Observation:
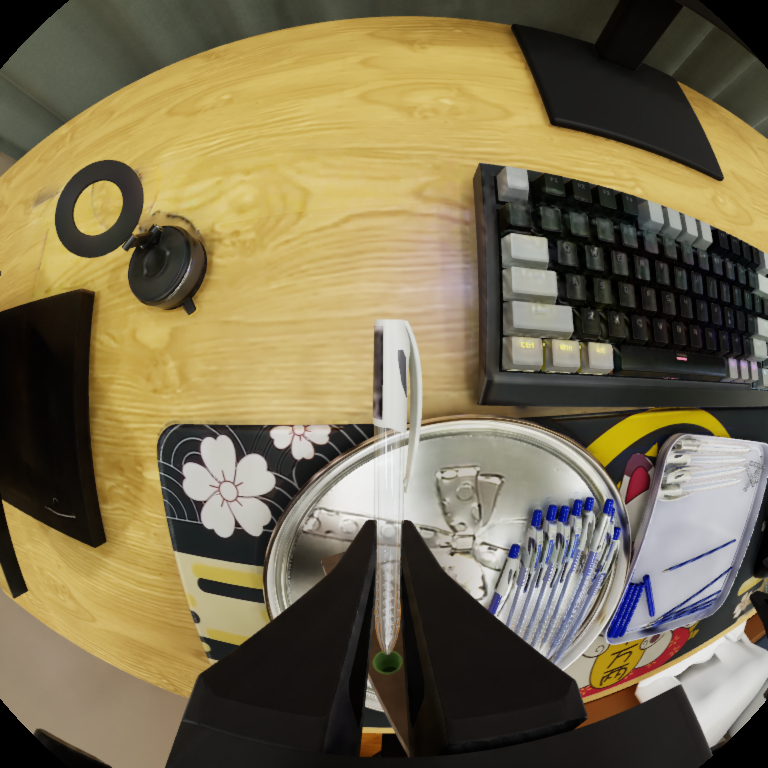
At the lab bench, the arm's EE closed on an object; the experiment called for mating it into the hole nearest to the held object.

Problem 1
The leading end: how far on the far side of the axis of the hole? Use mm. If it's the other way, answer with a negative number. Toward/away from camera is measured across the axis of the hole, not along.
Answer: 4.7
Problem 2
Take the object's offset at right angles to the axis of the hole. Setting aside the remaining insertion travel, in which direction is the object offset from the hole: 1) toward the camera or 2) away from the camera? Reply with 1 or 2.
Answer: 2
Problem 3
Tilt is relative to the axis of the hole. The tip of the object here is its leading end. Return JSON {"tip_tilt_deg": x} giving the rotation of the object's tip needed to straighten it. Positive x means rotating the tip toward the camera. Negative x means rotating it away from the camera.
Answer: {"tip_tilt_deg": -7.7}
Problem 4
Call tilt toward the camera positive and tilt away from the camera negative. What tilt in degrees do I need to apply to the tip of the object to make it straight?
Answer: -7.7°
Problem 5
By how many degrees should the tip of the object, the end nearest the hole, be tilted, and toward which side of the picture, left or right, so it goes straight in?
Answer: 6.4° to the right
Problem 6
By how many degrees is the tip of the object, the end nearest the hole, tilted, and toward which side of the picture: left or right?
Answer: 6.4° to the left
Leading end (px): (387, 651)
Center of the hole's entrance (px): (387, 661)
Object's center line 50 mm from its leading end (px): (388, 568)
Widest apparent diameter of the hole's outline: 25 px
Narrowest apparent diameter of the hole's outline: 21 px
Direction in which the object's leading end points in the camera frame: [0.00, 0.98, 0.18]
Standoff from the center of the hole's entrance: 0.5 mm
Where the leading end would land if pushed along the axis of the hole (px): (387, 652)
